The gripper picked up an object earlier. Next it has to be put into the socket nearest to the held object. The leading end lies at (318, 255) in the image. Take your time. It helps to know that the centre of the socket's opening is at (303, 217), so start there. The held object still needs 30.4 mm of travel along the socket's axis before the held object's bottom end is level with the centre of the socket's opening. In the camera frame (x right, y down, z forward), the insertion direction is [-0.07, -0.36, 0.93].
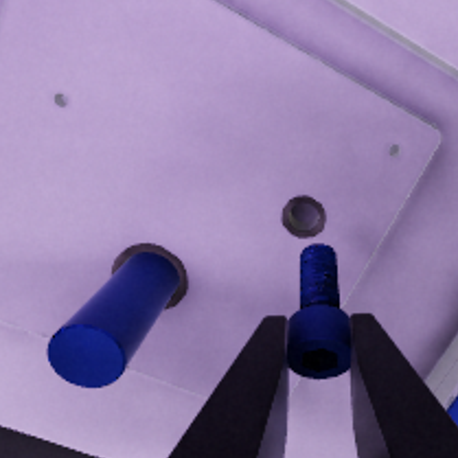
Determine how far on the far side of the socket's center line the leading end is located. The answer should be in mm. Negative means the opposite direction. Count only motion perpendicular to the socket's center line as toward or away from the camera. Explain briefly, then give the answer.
Leading end at (318, 255), socket at (303, 217)
Gap along the axis ≈ 30.4 mm
Pushed straight in, it lands at (317, 217)
Its miss has a component of 1.1 px closer to the camera
Scale that way ≈ 3.33 px/mm
Offset = 1.1 / 3.33 = 0.3 mm
Final answer: -0.3
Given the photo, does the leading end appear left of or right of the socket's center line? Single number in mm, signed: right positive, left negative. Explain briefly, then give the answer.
Leading end at (318, 255), socket at (303, 217)
Gap along the axis ≈ 30.4 mm
Pushed straight in, it lands at (317, 217)
Its miss has a component of 13.6 px right
Scale that way ≈ 3.48 px/mm
Offset = 13.6 / 3.48 = 3.9 mm
Final answer: 3.9
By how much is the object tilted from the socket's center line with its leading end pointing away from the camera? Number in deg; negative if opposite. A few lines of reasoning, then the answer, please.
If it were straight, the object would be seen about 21° from end-on
It's seen about 43° from end-on
Its rear end leans 43 - 21 = 22° farther from the camera, so its leading end points closer to the camera
Final answer: -22
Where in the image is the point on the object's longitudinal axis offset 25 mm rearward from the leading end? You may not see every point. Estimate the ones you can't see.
(318, 345)
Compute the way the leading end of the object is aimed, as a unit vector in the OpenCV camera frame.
[-0.05, -0.67, 0.74]
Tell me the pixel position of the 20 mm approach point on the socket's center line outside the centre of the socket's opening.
(302, 240)
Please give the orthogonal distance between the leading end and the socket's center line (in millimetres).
3.9 mm
